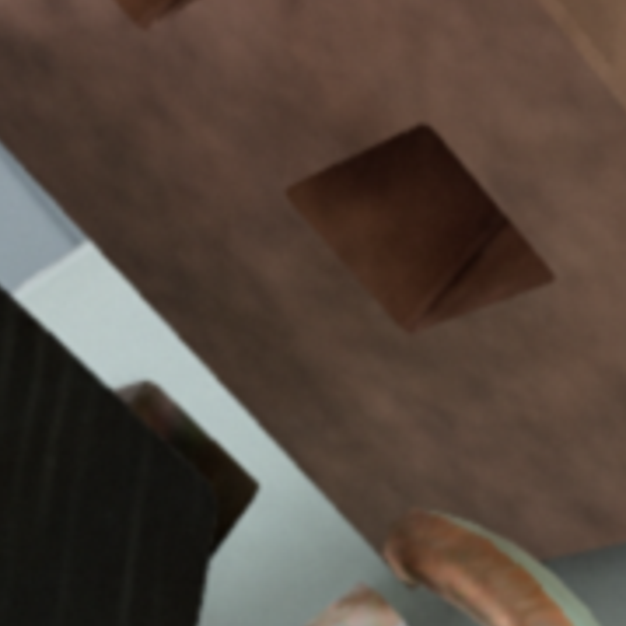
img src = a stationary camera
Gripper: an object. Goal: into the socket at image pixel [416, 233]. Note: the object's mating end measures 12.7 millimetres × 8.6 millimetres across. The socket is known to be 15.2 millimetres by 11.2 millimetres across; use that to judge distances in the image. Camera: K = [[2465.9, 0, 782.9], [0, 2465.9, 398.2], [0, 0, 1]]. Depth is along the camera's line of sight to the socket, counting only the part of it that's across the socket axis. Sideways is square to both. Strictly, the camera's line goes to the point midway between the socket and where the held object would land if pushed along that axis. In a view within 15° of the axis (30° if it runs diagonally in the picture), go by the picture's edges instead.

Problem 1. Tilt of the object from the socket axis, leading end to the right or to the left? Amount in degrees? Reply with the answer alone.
left, 4°

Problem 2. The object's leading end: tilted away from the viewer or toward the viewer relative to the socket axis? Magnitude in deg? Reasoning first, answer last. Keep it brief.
If it were straight, the object would be seen about 64° from end-on
It's seen about 65° from end-on
Its rear end leans 65 - 64 = 1° away from the viewer, so its leading end points toward the viewer
=> toward, 1°

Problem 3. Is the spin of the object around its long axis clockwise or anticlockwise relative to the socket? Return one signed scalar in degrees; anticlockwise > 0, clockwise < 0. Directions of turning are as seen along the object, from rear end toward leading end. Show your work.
Across its leading end, its midline runs from (97, 389) to (209, 497)
Matched to the socket, that would run from (95, 390) to (211, 497)
So it's rolled about 3° clockwise
=> -3

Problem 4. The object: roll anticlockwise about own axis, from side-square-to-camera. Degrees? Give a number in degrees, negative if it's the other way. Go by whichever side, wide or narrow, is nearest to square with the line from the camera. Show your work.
Across its leading end, its midline runs from (97, 389) to (209, 497)
Square to the camera, that would run from (88, 396) to (219, 492)
So it's rolled about 18° clockwise
=> -18

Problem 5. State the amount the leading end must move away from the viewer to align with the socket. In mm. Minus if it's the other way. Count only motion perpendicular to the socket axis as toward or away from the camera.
-7.6

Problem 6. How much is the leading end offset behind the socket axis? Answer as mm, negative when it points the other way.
7.6

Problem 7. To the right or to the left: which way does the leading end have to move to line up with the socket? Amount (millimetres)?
right, 2.8 mm
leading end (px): (154, 444)
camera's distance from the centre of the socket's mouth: 13.8 cm
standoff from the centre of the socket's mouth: 16.3 mm
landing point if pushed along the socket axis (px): (330, 254)
